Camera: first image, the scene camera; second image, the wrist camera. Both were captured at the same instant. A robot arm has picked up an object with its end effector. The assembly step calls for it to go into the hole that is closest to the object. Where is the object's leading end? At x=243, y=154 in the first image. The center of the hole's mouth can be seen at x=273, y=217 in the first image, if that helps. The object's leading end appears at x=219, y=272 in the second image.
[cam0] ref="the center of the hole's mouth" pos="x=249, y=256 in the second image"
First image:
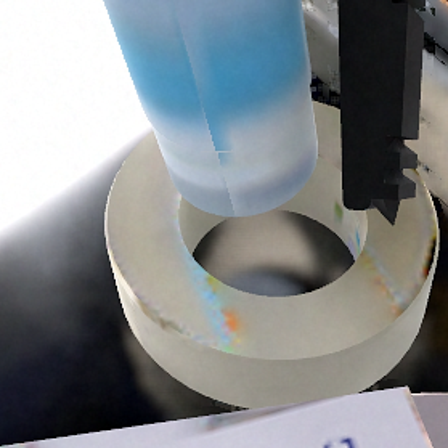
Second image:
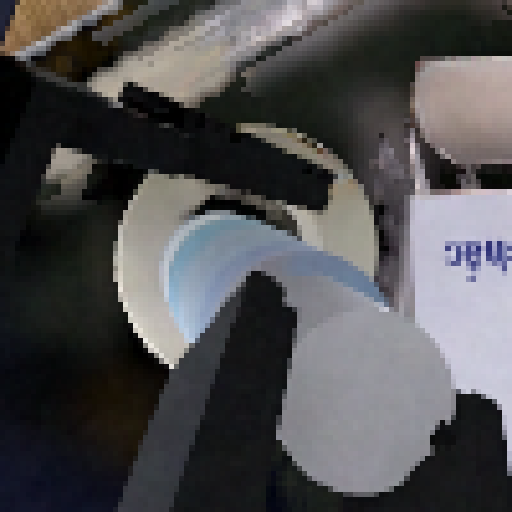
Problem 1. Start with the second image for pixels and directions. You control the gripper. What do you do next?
Tilt the object's tail end 7° toward the top of the picture, pivoting on its leading end. Shift the object 6.4 mm right and 2.9 mm toward the top of the picture. Then guide it straight in.
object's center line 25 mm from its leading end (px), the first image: x=211, y=25
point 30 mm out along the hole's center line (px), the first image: x=271, y=67
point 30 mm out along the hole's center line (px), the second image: x=281, y=255
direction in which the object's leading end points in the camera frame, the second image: [-0.14, -0.12, 0.98]
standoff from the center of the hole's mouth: 7.2 mm
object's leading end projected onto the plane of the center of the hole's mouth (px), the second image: x=214, y=272
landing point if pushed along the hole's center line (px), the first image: x=245, y=186
